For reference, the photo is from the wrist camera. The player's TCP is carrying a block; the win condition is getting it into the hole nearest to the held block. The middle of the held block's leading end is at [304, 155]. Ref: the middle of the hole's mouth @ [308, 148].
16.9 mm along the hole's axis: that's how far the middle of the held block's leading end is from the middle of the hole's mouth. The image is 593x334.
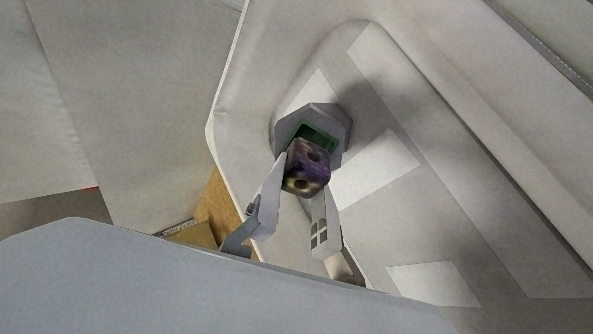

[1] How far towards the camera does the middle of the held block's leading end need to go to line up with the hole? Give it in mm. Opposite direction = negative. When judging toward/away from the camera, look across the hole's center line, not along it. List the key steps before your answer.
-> Leading end at [304, 155], hole at [308, 148]
Gap along the axis ≈ 16.9 mm
Pushed straight in, it lands at [304, 148]
Its miss has a component of 0.4 px closer to the camera
Scale that way ≈ 0.95 px/mm
Offset = 0.4 / 0.95 = 0.4 mm
Answer: -0.4

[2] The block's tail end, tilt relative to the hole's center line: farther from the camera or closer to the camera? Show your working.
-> If it were straight, the block would be seen about 23° from end-on
It's seen about 42° from end-on
Its tail end leans 42 - 23 = 19° farther from the camera, so its leading end points closer to the camera
Answer: Farther

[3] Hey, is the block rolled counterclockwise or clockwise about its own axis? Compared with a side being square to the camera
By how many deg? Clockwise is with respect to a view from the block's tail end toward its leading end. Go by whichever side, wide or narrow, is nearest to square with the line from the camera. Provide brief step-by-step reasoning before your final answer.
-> Across its leading end, its midline runs from [287, 147] to [319, 162]
Square to the camera, that would run from [285, 153] to [322, 156]
So it's rolled about 27° clockwise
Answer: 27° clockwise

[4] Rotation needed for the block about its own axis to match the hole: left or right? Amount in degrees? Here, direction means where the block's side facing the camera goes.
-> 1° right

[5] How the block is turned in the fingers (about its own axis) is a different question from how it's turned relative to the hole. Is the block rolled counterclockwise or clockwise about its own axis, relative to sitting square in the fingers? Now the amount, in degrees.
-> 1° counterclockwise
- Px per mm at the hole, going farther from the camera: 1.0
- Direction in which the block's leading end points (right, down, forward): [0.09, -0.71, 0.70]
